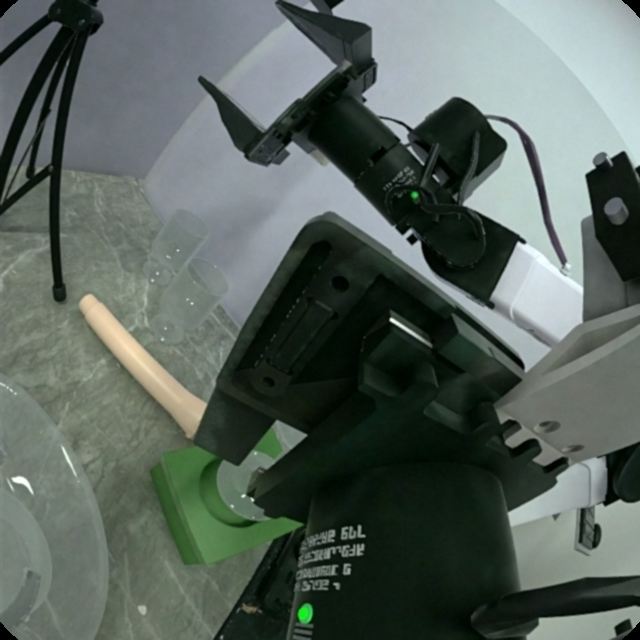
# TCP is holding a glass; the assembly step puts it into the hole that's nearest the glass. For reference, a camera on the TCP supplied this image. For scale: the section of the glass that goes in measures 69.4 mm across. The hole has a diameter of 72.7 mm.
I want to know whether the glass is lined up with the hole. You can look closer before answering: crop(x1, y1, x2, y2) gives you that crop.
crop(160, 390, 330, 560)
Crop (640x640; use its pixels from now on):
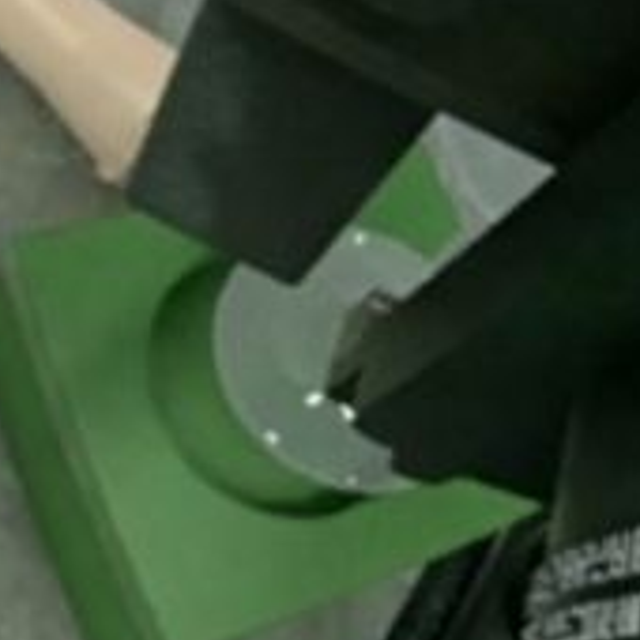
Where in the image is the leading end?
(352, 357)
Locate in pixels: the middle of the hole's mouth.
(294, 373)
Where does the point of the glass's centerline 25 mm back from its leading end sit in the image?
(392, 321)
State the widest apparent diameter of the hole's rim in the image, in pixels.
302 px
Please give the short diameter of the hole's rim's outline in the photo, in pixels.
270 px
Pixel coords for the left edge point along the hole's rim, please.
(147, 337)
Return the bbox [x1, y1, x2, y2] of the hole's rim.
[146, 234, 434, 517]
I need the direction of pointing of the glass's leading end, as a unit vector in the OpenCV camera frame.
[-0.51, 0.72, 0.48]
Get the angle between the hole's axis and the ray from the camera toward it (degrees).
20 degrees
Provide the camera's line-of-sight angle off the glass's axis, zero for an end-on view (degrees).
30 degrees
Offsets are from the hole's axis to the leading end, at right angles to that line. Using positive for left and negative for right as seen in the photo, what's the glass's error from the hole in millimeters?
-11.6 mm
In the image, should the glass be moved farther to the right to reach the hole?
No
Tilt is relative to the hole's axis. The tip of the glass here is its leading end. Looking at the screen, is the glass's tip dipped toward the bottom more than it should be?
Yes
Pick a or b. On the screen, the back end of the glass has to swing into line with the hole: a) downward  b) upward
a
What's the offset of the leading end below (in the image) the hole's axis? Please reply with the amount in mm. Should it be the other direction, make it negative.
-5.0
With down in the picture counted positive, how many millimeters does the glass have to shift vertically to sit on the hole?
5.0 mm
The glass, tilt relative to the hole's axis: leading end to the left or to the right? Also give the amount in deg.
Left, 1 degree
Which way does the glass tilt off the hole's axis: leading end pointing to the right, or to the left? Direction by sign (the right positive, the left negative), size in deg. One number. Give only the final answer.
-1
